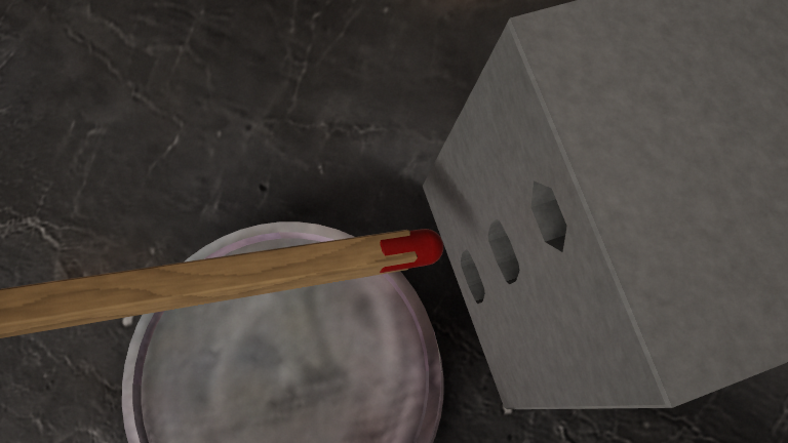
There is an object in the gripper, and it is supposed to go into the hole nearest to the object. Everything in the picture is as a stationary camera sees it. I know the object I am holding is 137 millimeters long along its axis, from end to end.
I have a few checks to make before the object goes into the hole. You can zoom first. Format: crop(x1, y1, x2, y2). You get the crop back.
crop(250, 80, 580, 410)
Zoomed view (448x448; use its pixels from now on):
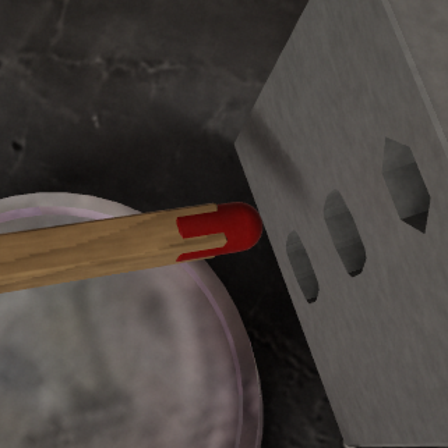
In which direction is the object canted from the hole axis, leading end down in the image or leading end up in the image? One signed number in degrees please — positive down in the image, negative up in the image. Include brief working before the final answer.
Leading end at (260, 223)
30 mm back along its center line: (60, 254)
If it were straight, that would be at (61, 287)
The difference has a component of 30.2 px up in the image
At about 7.28 px/mm, that's 30.2 / 7.28 = 4.1 mm
Its rear end leans asin(4.1 / 30) = 8° that way, so its leading end points down in the image
Final answer: 8
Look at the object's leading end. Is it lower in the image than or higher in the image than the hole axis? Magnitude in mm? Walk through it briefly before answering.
Leading end at (260, 223), hole at (343, 233)
Gap along the axis ≈ 10.6 mm
Pushed straight in, it lands at (326, 201)
Its miss has a component of 35.8 px up in the image
Scale that way ≈ 6.85 px/mm
Offset = 35.8 / 6.85 = 5.2 mm
Final answer: Higher, 5.2 mm
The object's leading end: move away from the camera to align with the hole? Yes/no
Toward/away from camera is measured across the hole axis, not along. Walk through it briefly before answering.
Leading end at (260, 223), hole at (343, 233)
Gap along the axis ≈ 10.6 mm
Pushed straight in, it lands at (326, 201)
Its miss has a component of 5.9 px away from the camera
Scale that way ≈ 2.15 px/mm
Offset = 5.9 / 2.15 = 2.7 mm
Final answer: No
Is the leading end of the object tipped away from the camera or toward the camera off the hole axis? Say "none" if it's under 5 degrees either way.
Away
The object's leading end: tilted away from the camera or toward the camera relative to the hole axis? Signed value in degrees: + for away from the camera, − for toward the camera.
12
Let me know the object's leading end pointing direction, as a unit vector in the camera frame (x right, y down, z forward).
[0.92, -0.13, 0.37]
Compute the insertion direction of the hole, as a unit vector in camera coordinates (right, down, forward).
[0.94, -0.29, 0.19]
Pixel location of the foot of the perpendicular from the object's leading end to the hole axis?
(276, 256)
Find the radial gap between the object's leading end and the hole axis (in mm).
5.9 mm
